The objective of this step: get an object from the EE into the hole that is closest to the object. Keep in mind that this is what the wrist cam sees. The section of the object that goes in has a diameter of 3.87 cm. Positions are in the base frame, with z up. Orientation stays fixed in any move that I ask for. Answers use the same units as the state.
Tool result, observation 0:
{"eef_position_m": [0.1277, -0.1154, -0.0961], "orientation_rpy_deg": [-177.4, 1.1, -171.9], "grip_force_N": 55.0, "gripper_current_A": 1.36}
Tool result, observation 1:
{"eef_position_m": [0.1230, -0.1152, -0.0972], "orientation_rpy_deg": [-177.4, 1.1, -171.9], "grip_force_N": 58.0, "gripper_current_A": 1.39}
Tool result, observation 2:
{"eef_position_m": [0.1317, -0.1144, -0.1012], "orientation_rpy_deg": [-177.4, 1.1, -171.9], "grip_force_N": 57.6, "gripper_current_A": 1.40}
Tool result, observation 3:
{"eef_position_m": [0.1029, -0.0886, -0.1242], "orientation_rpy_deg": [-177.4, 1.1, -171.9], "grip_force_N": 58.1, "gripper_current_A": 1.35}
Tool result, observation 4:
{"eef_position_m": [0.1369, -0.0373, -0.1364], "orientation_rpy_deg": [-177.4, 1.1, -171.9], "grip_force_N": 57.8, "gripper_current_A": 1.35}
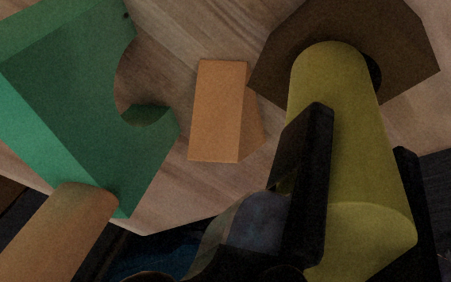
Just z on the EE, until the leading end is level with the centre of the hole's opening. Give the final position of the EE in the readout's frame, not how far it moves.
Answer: [0.1369, -0.0373, -0.1417]
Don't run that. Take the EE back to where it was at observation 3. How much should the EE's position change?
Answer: [-0.0340, -0.0513, 0.0122]
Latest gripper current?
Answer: 1.35 A
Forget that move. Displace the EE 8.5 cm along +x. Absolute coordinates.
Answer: [0.2219, -0.0373, -0.1364]
